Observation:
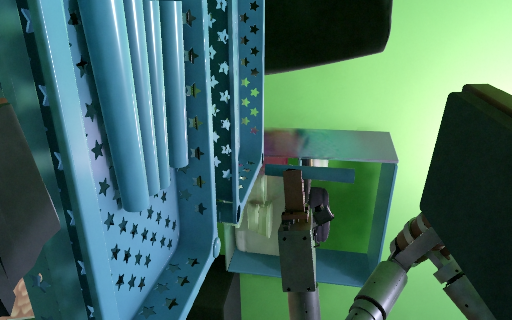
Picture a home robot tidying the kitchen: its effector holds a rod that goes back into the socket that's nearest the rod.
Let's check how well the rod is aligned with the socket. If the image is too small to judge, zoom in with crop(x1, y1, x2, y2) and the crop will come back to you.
crop(230, 110, 330, 210)
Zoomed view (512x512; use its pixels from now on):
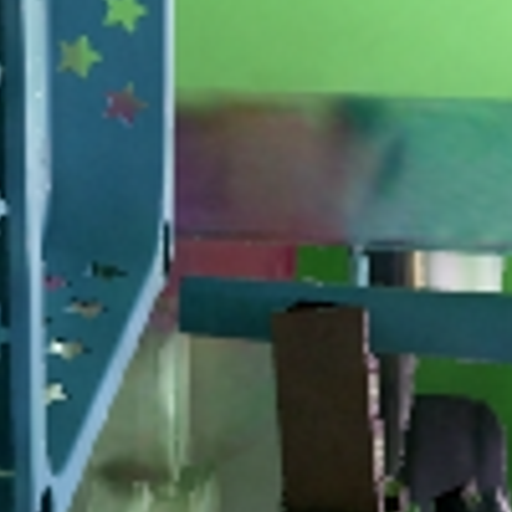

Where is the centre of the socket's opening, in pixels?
(166, 247)

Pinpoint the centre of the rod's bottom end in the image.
(178, 304)

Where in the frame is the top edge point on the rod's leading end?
(181, 274)

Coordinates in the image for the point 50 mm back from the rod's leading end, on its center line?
(348, 317)

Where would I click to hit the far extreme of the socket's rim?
(171, 248)

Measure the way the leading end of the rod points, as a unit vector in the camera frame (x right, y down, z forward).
[-0.99, -0.07, 0.15]

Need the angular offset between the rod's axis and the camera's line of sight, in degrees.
83.1°

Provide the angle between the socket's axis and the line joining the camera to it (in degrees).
81.8°

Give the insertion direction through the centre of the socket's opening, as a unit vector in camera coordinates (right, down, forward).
[-0.98, -0.07, 0.16]

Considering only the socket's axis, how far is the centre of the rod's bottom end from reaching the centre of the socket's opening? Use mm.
4.8 mm

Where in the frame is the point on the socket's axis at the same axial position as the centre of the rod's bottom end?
(182, 249)

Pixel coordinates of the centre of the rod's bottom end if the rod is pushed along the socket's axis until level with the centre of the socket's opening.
(162, 303)

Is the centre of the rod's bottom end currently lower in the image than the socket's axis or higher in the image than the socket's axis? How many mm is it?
lower, 16.5 mm

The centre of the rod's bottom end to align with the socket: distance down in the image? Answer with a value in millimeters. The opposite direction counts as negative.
-16.5
